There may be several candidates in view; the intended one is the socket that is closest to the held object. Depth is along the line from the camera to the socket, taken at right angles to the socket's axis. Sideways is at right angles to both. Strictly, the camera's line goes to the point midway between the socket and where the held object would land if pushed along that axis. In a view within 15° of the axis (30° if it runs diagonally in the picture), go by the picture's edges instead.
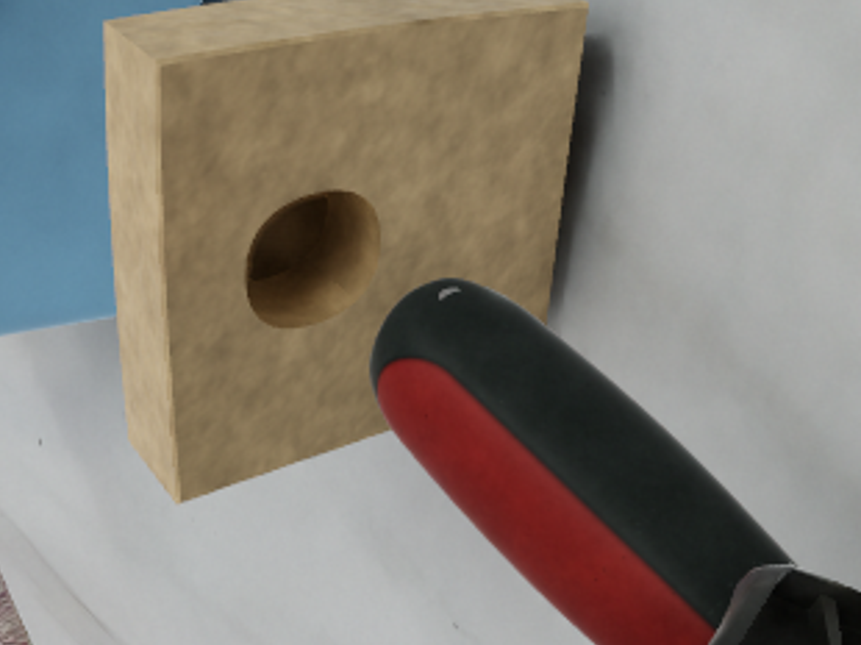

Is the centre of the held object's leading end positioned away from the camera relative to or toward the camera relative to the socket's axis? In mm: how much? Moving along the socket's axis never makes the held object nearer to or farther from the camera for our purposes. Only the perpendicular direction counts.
12.7 mm toward
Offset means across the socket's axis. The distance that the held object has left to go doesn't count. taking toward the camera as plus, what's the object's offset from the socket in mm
+12.7 mm
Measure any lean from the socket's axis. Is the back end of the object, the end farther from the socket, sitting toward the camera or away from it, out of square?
Away from it
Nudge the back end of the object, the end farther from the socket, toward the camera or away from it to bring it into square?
Toward the camera
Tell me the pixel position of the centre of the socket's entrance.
(314, 260)
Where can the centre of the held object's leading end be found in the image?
(407, 318)
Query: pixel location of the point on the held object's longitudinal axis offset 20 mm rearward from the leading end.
(530, 444)
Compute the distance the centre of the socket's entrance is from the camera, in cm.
16.9 cm
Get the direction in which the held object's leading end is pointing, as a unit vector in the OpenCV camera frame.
[-0.69, -0.66, 0.29]
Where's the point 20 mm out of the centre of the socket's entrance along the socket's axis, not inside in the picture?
(395, 329)
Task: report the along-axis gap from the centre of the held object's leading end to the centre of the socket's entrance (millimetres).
33.6
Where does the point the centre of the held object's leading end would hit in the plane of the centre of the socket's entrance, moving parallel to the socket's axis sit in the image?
(264, 199)
